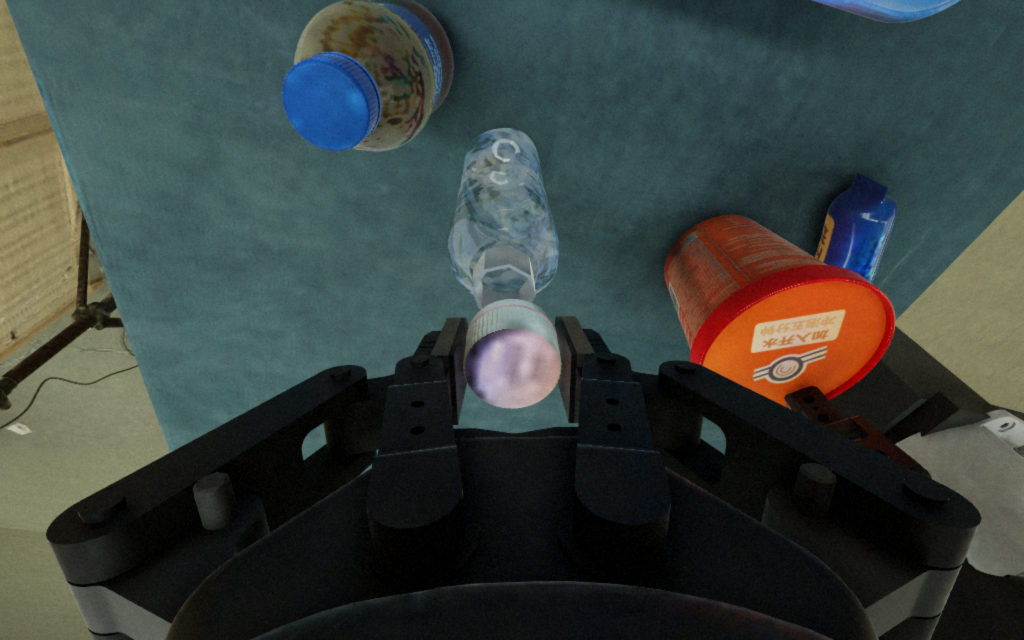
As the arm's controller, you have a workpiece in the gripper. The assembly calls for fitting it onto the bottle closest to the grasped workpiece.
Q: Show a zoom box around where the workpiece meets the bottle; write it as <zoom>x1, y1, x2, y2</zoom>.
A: <zoom>420, 230, 620, 430</zoom>
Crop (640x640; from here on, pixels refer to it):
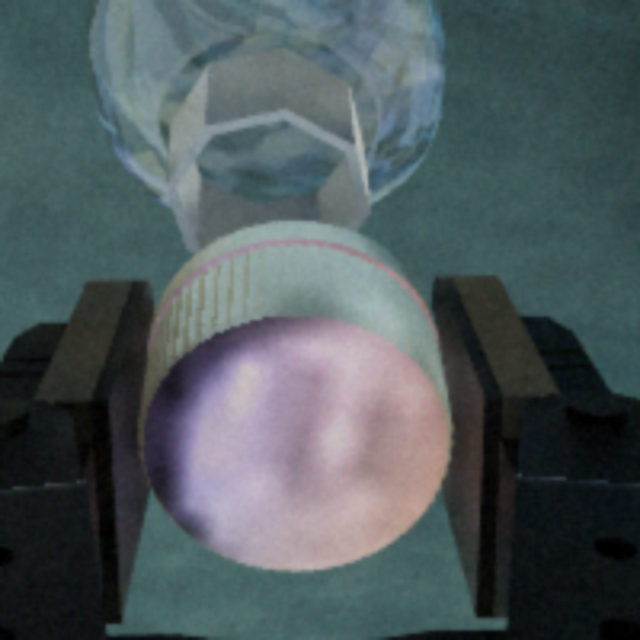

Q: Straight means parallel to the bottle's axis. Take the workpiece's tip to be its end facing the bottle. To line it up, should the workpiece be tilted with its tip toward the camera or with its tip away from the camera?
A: Tilt it 10° with its tip toward the camera.

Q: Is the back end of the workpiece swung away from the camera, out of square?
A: No

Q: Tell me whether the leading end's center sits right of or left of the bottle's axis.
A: Right

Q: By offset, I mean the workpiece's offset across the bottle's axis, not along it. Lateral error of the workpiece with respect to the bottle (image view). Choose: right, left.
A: Right

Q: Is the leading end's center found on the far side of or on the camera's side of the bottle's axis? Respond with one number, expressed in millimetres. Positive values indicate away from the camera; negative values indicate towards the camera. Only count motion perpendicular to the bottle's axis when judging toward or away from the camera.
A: 0.1

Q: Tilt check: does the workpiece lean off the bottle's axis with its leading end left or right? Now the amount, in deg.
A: Right, 1°
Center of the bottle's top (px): [269, 199]
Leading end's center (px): [293, 350]
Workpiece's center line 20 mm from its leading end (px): [295, 451]
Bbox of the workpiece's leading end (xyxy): [149, 220, 437, 469]
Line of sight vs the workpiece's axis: 30°
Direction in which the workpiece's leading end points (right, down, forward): [-0.01, -0.46, 0.89]
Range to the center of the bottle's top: 17.9 cm
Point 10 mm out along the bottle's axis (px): [269, 243]
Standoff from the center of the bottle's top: 30.8 mm
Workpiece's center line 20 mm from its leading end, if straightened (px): [298, 477]
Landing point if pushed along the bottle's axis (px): [288, 200]
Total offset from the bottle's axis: 2.6 mm
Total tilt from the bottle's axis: 10°
